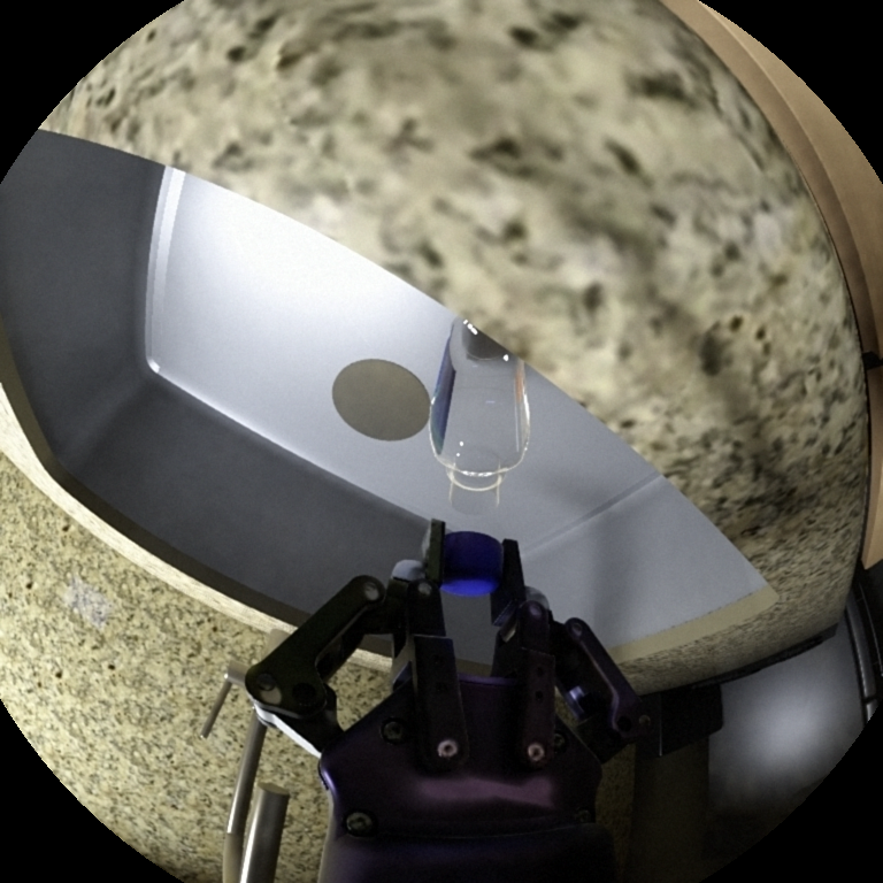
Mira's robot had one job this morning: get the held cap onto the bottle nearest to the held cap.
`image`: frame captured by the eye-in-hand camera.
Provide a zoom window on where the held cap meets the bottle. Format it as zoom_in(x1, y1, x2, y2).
zoom_in(360, 410, 600, 650)
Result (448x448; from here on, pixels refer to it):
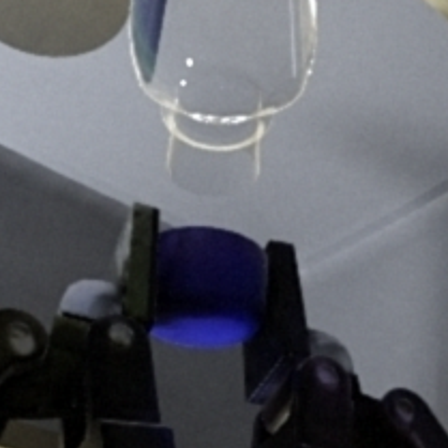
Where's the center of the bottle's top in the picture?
(216, 119)
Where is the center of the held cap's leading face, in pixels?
(204, 257)
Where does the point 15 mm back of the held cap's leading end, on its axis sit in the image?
(198, 312)
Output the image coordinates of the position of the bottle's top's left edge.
(165, 115)
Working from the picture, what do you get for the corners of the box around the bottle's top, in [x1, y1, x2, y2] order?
[166, 84, 267, 151]
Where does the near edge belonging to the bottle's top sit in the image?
(219, 83)
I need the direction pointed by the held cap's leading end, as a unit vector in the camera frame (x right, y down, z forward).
[0.13, -0.69, 0.71]
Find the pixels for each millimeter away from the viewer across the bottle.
2.2
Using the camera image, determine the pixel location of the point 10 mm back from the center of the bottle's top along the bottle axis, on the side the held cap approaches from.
(214, 146)
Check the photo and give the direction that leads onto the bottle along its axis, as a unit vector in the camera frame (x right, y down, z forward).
[0.13, -0.69, 0.71]
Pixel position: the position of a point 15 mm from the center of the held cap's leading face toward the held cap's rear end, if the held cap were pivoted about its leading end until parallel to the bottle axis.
(199, 312)
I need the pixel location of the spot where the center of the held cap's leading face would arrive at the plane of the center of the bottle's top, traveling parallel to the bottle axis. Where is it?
(217, 114)
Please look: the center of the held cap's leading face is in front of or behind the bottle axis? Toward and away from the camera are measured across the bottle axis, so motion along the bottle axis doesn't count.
In front
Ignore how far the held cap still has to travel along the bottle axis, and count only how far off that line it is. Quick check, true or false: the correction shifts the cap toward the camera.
False
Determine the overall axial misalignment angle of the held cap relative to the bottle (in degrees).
0°
